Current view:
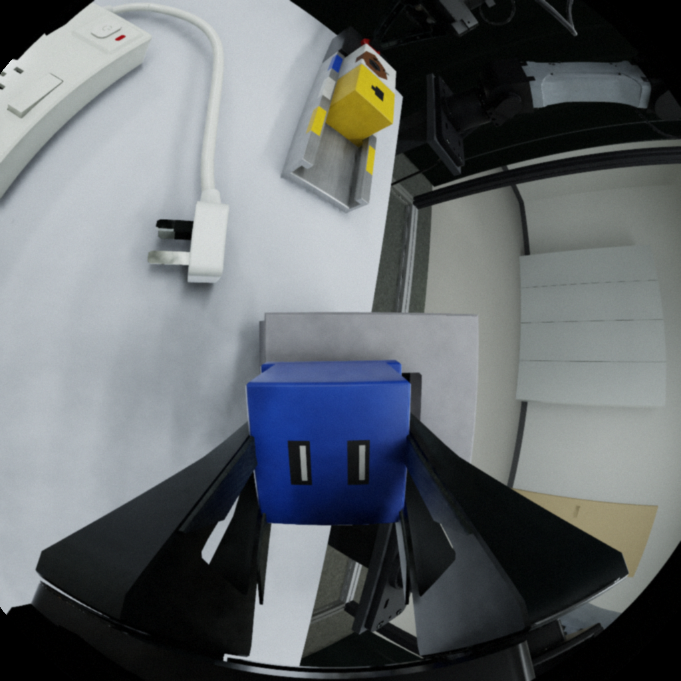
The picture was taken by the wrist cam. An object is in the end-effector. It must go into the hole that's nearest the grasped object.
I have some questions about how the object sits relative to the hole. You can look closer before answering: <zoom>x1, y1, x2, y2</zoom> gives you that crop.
<zoom>230, 250, 520, 540</zoom>
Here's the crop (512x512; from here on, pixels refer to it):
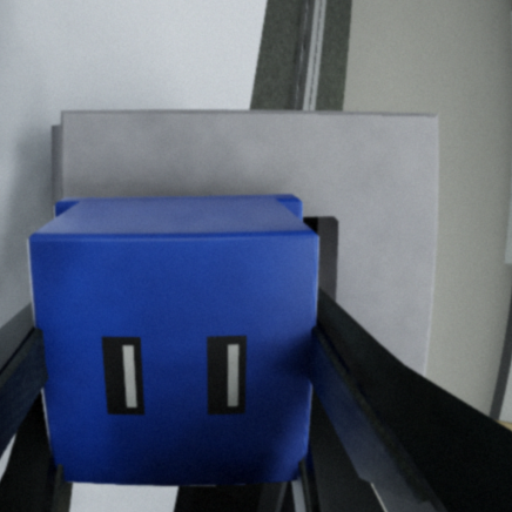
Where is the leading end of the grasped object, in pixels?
(180, 292)
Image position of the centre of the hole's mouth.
(222, 315)
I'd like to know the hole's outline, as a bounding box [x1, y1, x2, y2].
[105, 216, 338, 402]
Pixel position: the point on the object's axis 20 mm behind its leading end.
(178, 322)
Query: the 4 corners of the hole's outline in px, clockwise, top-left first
(105, 217), (338, 216), (329, 398), (111, 402)
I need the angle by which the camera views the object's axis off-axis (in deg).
18
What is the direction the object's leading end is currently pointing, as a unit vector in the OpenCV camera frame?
[-0.01, -0.06, 1.00]
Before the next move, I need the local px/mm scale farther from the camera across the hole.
3.9
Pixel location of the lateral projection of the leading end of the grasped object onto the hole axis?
(223, 318)
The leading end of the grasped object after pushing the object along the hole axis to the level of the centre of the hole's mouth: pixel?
(180, 289)
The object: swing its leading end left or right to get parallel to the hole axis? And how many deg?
1° left
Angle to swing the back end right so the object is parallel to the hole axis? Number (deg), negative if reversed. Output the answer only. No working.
+1
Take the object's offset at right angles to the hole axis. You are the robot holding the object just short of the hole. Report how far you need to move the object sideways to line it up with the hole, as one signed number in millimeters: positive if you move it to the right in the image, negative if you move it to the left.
+9.6 mm
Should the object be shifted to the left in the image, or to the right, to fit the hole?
It should be shifted to the right.
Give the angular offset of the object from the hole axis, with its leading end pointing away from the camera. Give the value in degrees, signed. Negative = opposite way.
-3
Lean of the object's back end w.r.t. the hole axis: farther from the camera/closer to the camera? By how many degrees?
3° farther
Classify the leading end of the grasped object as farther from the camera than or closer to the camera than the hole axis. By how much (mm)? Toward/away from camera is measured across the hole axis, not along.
7.5 mm closer
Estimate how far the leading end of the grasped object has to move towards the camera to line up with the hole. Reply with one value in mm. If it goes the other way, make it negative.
-7.5
